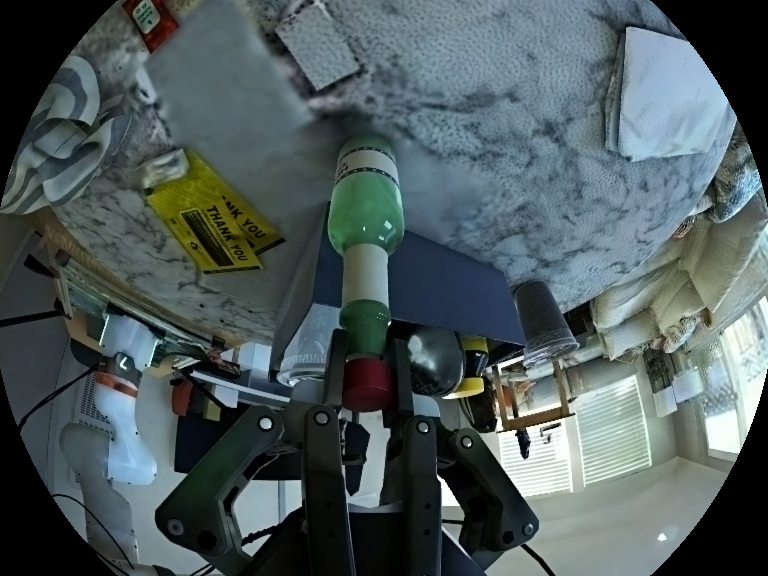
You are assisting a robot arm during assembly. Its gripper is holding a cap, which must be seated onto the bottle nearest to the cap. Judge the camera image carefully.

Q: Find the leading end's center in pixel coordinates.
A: (364, 373)
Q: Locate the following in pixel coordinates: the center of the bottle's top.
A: (365, 358)
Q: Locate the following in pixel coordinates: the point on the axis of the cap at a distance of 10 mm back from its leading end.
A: (364, 391)
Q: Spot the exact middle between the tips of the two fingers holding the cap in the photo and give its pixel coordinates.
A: (366, 346)
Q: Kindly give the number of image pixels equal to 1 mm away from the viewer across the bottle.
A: 0.7
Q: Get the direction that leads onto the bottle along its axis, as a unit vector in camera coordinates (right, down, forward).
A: [-0.04, -0.84, 0.54]
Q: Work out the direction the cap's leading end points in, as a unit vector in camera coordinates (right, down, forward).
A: [-0.05, -0.60, 0.80]
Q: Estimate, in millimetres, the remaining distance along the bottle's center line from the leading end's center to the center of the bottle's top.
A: 6.9 mm
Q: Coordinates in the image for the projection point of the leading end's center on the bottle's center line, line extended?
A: (365, 372)
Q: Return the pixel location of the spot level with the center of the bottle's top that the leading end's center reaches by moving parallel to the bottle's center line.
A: (364, 358)
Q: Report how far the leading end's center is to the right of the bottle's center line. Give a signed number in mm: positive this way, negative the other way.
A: -0.3
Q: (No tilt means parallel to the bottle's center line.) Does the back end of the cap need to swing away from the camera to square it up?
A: Yes
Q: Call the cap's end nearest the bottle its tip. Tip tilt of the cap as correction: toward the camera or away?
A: As correction, the tip should be tilted 20° toward the camera.
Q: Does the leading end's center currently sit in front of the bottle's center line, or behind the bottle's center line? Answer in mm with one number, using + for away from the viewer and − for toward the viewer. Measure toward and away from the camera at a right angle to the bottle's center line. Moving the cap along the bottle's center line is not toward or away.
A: 0.3
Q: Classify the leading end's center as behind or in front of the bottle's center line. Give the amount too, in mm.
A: 0.3 mm behind
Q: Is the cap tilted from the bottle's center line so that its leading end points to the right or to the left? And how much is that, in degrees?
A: 0°
